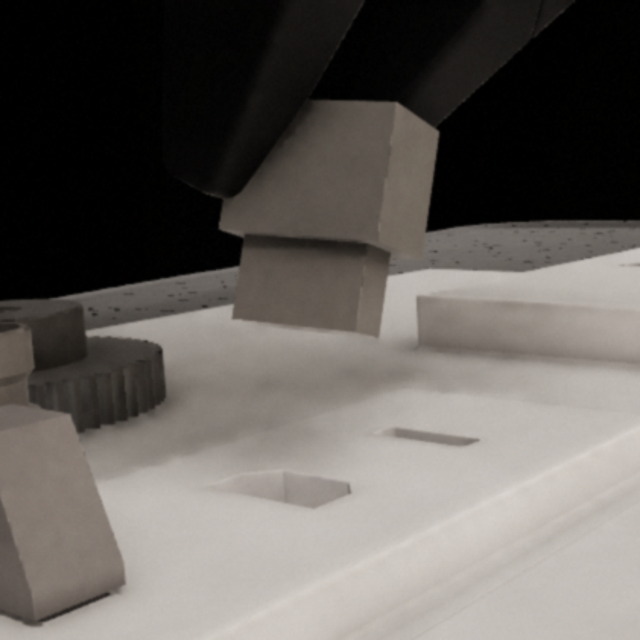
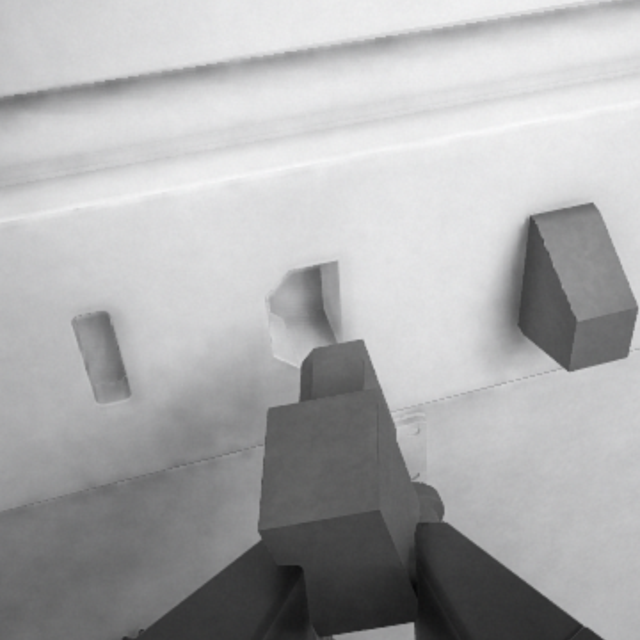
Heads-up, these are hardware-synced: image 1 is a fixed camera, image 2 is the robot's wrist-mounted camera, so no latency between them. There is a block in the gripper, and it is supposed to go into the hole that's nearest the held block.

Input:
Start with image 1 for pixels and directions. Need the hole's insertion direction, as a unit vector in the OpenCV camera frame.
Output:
[0.04, 0.99, 0.16]

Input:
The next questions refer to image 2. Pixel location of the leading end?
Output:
(348, 391)

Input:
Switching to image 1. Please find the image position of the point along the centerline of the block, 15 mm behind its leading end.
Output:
(327, 205)

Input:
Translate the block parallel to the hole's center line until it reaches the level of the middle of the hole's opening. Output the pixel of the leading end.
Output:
(319, 493)

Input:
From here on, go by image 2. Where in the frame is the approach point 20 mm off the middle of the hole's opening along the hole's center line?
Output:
(348, 424)

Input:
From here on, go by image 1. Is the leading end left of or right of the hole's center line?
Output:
right

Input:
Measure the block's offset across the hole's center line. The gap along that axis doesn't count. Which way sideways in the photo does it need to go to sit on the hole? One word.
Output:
left

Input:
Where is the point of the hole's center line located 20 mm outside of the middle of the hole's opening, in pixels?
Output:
(272, 327)

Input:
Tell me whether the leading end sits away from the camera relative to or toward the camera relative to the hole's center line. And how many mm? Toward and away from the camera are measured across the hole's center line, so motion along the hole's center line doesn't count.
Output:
5 mm toward

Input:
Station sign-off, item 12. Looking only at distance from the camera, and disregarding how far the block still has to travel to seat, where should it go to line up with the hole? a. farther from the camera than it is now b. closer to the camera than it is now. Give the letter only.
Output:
a

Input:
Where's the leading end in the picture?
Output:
(309, 329)

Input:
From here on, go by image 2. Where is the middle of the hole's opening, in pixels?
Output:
(308, 319)

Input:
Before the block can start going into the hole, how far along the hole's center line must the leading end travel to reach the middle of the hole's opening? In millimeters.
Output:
20 mm

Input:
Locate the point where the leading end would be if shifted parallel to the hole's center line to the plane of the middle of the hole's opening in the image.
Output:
(306, 286)

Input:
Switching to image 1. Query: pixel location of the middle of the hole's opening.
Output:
(283, 485)

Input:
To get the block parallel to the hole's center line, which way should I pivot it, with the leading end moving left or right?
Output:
right

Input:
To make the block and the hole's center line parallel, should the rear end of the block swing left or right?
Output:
left

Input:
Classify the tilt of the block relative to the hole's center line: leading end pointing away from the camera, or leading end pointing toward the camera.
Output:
toward
